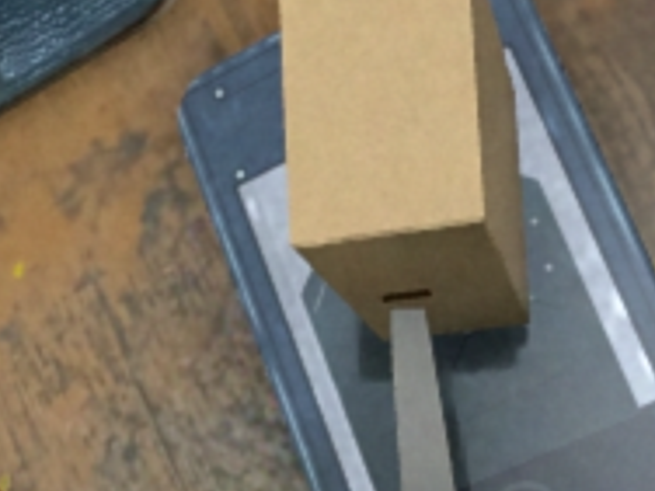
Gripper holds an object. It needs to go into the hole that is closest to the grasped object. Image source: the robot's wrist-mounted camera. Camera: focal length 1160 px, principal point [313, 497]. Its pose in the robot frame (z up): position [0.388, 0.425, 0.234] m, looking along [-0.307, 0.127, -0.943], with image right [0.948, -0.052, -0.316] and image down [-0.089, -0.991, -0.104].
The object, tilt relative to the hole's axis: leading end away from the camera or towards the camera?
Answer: away

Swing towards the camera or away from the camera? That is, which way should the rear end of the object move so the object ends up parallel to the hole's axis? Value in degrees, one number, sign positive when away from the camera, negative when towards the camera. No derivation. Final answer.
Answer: 23

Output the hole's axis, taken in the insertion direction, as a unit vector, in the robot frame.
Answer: [0.01, 1.00, 0.00]

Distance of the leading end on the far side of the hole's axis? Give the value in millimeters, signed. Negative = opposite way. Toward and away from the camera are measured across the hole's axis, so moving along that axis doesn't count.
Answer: -6

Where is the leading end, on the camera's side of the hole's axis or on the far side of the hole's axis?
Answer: camera's side

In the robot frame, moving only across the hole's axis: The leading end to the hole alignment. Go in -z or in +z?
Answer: -z

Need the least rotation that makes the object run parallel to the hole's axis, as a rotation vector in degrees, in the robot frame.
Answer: [22, 0, -8]

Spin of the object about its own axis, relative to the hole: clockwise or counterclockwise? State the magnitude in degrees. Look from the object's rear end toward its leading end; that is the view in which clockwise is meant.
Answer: Hard to tell from this view: probably between 51° clockwise and 13° clockwise. I'd look again from closer, or from another side.

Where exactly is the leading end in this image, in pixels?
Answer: [407, 312]

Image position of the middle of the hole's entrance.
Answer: [404, 296]

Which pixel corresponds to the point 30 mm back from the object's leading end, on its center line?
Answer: [424, 458]

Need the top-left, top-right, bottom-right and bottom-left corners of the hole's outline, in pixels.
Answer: [376, 295], [428, 288], [433, 296], [382, 302]

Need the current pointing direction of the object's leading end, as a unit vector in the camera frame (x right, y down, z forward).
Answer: [-0.05, -0.86, 0.50]

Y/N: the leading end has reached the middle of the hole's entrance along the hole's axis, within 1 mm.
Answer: no

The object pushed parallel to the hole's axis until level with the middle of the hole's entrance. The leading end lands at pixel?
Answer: [405, 285]

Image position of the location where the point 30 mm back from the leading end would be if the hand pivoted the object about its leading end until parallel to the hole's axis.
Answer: [416, 483]
